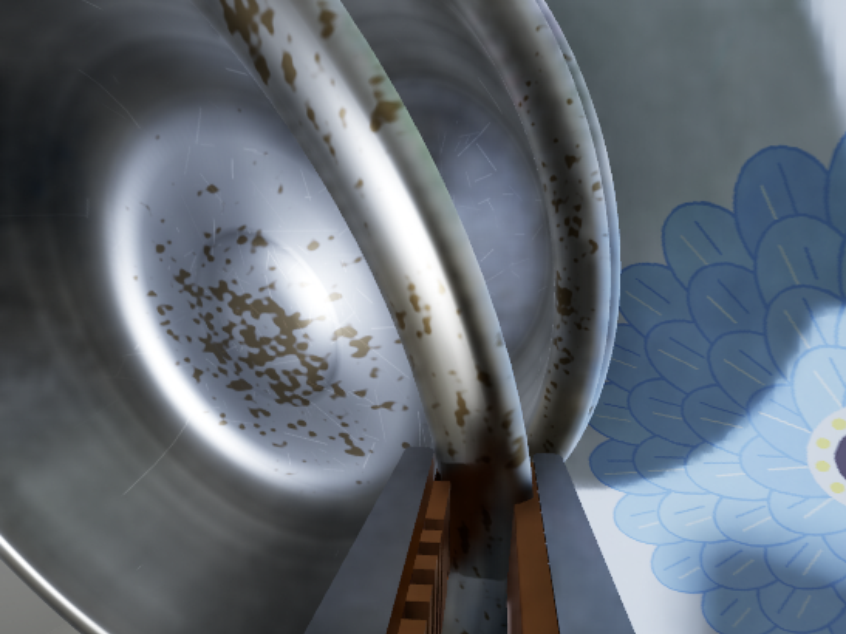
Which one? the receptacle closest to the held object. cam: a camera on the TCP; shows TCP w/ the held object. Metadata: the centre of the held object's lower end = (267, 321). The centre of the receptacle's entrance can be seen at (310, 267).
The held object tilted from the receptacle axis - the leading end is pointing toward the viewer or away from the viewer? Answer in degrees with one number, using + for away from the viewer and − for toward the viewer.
9.8
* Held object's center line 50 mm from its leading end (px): (68, 406)
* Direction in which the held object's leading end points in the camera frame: [0.39, -0.40, 0.83]
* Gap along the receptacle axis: 20 mm
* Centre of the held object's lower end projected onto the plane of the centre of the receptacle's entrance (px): (326, 304)
